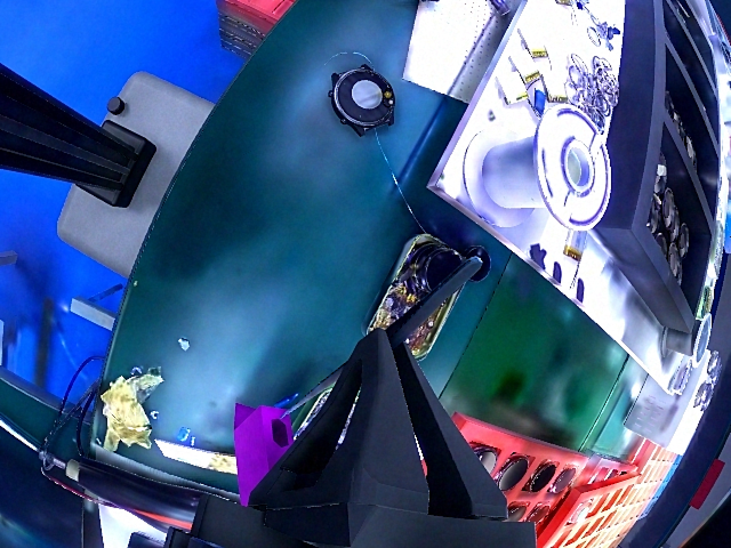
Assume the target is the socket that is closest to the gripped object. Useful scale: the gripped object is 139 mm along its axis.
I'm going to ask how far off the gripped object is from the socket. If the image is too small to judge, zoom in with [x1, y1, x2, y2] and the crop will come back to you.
[240, 360, 360, 480]
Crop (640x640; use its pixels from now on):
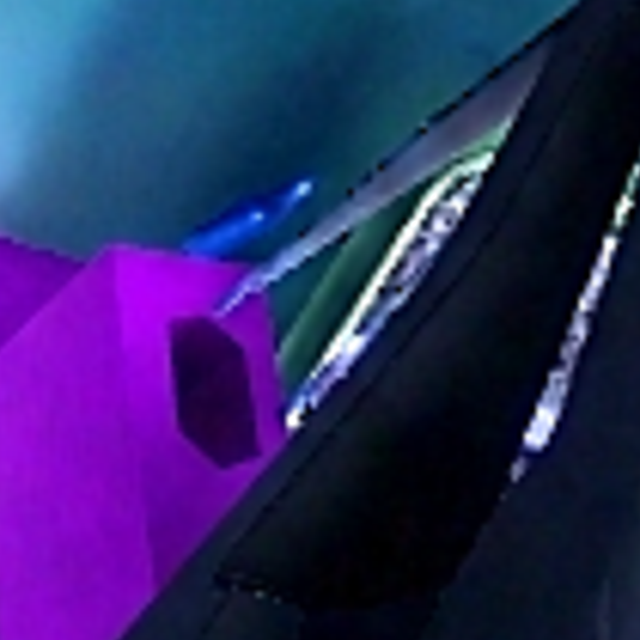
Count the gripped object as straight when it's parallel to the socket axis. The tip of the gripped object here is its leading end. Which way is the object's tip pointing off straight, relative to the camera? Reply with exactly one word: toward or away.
away
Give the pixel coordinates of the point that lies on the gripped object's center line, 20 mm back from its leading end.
x=337, y=292
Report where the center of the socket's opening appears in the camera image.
x=212, y=390
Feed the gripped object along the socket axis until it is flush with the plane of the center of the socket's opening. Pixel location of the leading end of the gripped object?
x=223, y=382
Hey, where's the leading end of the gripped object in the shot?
x=247, y=364
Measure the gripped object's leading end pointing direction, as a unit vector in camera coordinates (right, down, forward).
[-0.60, 0.66, 0.45]
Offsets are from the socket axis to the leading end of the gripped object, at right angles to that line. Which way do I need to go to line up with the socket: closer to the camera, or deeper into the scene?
Closer to the camera.
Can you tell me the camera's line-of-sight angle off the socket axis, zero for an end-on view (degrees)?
36°
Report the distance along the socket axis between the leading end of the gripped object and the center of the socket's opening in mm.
6 mm
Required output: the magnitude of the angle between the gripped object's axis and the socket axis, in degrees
2°
